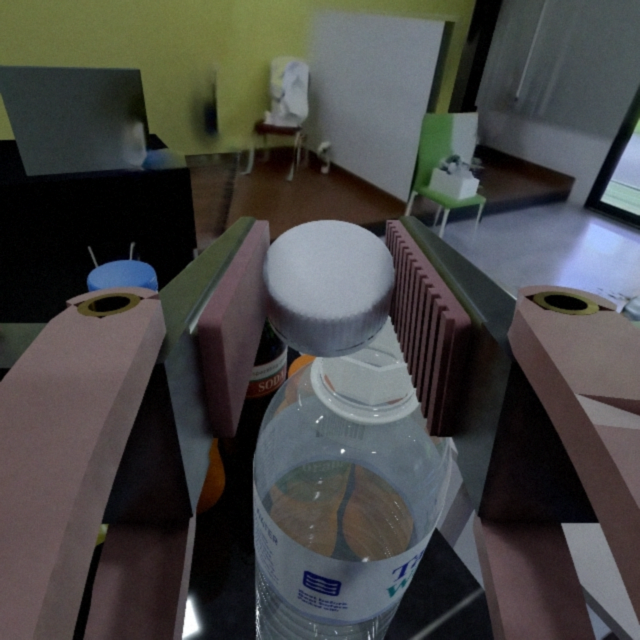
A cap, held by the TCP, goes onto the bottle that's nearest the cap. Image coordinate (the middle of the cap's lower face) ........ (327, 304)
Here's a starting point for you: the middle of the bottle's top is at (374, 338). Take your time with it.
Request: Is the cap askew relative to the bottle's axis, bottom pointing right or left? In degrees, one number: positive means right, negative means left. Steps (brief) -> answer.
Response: Bottom at (327, 304)
10 mm back along its center line: (328, 278)
If it were straight, that would be at (331, 269)
The difference has a component of 1.4 px left
At about 4.29 px/mm, that's 1.4 / 4.29 = 0.3 mm
Its upper end leans asin(0.3 / 10) = 2° that way, so its bottom points right
Final answer: 2
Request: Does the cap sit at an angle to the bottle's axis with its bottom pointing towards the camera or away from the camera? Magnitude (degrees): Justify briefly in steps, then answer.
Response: If it were straight, the cap would be seen about 56° from end-on
It's seen about 37° from end-on
Its upper end leans 56 - 37 = 19° towards the camera, so its bottom points away from the camera
Final answer: away, 19°
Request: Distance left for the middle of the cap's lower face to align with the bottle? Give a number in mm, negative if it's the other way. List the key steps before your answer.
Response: Bottom at (327, 304), bottle at (374, 338)
Gap along the axis ≈ 8.1 mm
Pushed straight on, it lands at (324, 330)
Its miss has a component of 50.5 px left
Scale that way ≈ 3.87 px/mm
Offset = 50.5 / 3.87 = 13.0 mm
Final answer: -13.0
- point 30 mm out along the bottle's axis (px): (396, 230)
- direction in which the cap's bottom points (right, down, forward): [0.01, 0.57, 0.82]
